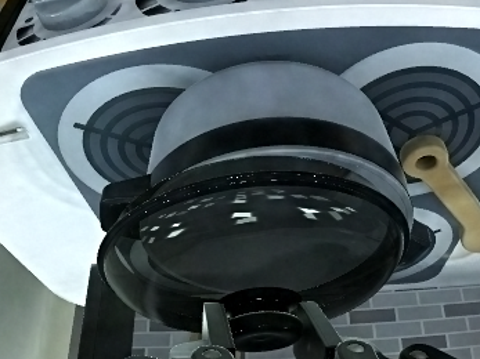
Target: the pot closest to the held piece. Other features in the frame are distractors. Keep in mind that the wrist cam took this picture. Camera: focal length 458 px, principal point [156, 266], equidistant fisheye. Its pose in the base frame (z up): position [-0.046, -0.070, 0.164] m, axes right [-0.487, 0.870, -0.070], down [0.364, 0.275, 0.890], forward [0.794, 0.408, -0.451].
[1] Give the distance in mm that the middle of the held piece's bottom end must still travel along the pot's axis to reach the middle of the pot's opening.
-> 14 mm
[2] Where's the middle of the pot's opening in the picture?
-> [277, 242]
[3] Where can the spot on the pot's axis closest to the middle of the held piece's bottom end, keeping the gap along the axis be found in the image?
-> [279, 270]
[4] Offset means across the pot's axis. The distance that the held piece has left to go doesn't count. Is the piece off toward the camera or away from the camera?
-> toward the camera
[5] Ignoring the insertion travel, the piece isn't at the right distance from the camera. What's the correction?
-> Move it farther from the camera.
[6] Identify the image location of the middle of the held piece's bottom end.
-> [253, 246]
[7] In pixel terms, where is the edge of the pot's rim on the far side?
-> [277, 295]
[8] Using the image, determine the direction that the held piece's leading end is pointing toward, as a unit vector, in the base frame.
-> [0.03, -0.06, -1.00]
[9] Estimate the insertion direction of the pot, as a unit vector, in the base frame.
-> [0.00, 0.00, -1.00]
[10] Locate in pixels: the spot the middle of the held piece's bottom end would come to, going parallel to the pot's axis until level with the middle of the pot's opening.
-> [251, 215]
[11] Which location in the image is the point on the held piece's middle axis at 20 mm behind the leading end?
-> [257, 293]
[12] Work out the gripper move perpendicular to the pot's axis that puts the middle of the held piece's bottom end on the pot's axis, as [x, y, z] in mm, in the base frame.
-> [9.7, 23.3, 0.0]
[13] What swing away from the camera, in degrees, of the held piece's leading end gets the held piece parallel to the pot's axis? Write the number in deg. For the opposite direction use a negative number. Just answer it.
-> 1
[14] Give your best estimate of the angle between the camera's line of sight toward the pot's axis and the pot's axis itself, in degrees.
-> 60
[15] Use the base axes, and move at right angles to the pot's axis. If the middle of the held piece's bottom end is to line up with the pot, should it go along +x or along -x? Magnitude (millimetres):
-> 10 mm +x
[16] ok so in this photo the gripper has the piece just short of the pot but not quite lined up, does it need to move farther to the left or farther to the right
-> farther to the right
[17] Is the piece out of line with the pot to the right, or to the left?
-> left
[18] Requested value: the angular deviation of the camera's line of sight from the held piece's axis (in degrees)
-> 61
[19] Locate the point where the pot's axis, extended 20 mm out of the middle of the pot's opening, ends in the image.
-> [280, 283]
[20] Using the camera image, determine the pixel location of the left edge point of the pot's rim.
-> [149, 249]
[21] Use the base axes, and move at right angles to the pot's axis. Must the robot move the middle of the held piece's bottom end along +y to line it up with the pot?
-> Yes
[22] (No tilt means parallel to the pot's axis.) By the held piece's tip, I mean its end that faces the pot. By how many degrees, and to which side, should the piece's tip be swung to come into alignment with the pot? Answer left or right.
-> 3 degrees, right
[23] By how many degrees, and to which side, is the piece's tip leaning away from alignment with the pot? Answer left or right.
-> 3 degrees, left
